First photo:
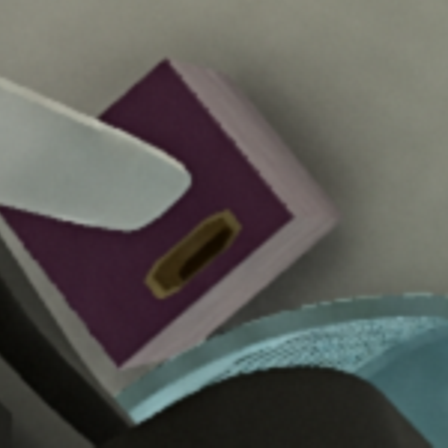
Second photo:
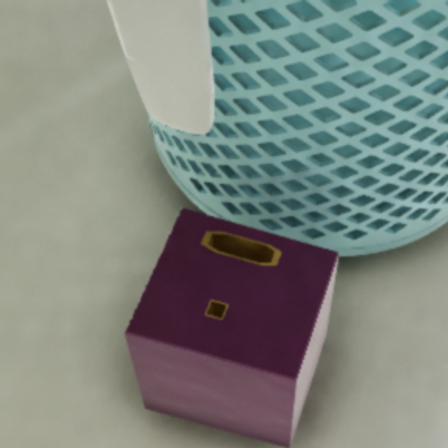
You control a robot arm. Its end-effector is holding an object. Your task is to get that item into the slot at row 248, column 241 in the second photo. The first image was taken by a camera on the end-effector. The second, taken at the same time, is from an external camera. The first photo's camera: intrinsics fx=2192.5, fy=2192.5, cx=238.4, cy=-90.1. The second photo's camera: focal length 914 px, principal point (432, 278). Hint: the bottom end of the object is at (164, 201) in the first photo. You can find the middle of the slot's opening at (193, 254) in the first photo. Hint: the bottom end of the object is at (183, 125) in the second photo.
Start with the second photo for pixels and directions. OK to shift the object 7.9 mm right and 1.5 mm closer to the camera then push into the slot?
Not yet. Swing the object's tail end 3° right and 10° farther from the camera, pivoting on its leading end. Then make that move, and slide it straight in.
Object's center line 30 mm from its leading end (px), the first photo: (48, 158)
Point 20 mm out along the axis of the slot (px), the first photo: (150, 256)
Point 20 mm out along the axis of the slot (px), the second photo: (240, 182)
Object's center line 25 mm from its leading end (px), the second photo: (159, 24)
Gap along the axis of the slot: 32.7 mm
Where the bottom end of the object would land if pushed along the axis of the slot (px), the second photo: (195, 242)
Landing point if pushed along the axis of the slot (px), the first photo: (232, 203)
